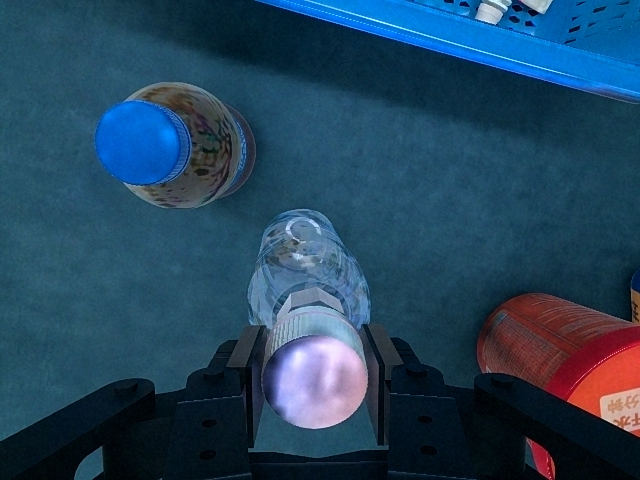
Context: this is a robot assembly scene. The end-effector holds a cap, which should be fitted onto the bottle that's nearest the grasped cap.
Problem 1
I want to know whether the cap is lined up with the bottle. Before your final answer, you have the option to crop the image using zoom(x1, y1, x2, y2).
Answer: zoom(220, 270, 380, 430)
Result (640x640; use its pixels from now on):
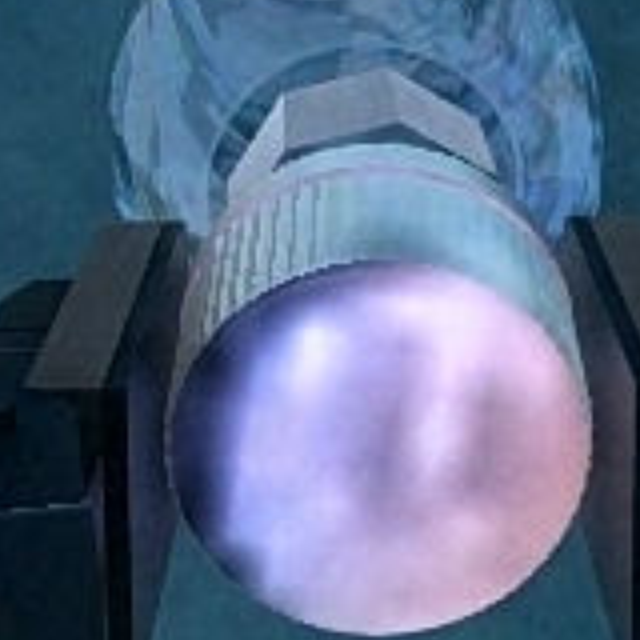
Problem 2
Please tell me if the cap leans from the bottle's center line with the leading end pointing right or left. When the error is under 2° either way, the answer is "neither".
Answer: right
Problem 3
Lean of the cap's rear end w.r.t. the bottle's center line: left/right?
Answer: left
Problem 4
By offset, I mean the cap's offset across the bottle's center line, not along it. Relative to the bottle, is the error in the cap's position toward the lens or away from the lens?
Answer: Away from the lens
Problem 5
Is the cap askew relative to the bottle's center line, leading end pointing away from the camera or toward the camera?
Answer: toward
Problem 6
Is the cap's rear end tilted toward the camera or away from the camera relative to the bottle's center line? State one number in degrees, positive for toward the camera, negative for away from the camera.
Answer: -3
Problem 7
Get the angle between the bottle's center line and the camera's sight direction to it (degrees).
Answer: 23°
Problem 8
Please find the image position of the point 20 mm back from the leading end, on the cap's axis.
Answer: (379, 455)
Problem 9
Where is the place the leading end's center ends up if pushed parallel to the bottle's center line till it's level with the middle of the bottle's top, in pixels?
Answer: (370, 275)
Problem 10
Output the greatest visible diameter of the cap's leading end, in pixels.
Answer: 387 px
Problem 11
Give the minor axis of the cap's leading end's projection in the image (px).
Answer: 351 px
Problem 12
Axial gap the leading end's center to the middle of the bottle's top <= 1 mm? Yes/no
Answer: no
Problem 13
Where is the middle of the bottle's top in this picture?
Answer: (375, 266)
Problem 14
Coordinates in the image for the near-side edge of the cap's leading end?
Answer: (350, 143)
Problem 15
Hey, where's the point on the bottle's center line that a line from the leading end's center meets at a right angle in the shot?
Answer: (382, 313)
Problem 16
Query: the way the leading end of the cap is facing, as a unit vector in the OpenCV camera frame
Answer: [-0.02, -0.24, 0.97]
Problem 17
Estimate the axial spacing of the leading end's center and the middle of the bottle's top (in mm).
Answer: 10 mm
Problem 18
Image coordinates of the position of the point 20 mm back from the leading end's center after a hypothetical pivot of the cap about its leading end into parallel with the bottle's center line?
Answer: (393, 440)
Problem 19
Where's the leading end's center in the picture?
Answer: (377, 323)
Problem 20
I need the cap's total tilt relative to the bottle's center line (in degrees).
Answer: 5°
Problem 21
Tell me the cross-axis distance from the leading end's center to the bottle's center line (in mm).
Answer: 1 mm
